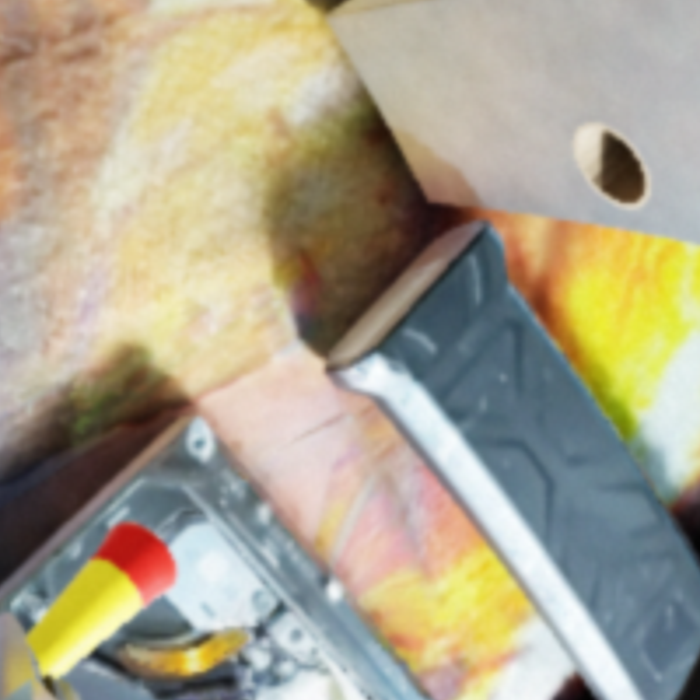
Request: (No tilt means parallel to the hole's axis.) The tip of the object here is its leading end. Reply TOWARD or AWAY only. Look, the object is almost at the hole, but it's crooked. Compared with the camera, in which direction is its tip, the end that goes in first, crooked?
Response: AWAY

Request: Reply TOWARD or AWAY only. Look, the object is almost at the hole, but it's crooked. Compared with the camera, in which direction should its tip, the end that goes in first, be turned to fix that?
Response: TOWARD
